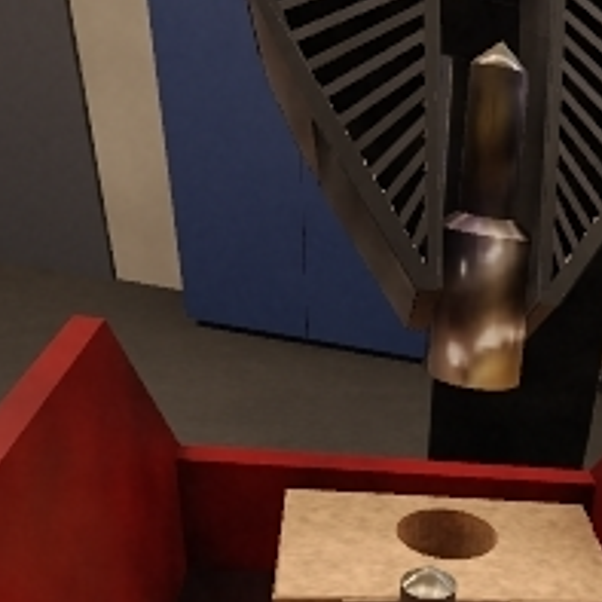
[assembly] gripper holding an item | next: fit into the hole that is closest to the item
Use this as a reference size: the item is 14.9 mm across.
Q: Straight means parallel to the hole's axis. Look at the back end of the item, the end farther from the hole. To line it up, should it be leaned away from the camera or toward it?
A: Toward it
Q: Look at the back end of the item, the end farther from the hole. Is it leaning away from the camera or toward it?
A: Away
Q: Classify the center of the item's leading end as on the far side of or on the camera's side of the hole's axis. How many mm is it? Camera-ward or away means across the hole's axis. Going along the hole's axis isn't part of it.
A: Far side, 4.8 mm
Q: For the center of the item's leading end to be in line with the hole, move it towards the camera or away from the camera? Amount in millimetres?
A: Towards, 4.8 mm
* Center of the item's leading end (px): x=474, y=376
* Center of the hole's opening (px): x=447, y=533
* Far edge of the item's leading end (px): x=474, y=366
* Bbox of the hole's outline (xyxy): [396, 508, 497, 560]
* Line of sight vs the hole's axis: 60°
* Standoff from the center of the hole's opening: 27.4 mm
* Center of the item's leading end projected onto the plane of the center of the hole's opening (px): x=460, y=521
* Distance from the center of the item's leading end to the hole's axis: 5.2 mm
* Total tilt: 6°
